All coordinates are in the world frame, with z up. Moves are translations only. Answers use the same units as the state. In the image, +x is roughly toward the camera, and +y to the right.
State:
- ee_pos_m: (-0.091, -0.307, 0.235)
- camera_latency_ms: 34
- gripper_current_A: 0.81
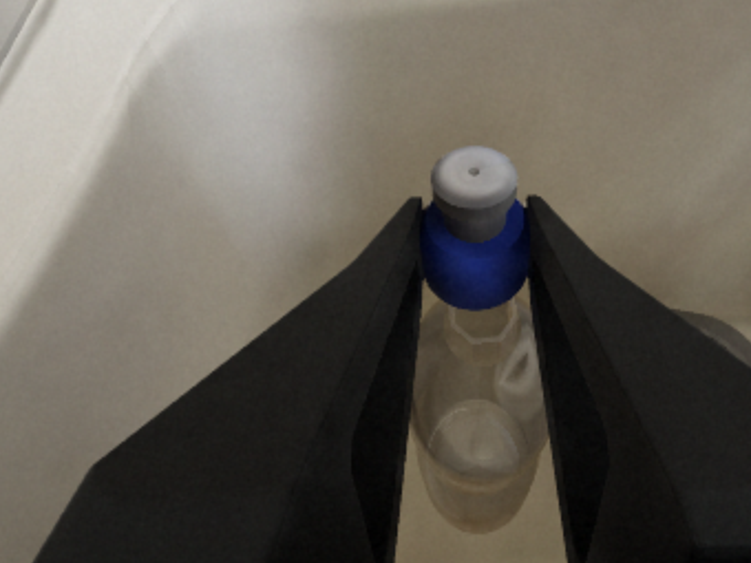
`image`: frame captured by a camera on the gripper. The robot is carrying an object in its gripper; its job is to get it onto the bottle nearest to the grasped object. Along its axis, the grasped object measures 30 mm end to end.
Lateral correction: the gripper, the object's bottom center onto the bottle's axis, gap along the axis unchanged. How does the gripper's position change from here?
(-0.002, 0.003, 0.000)
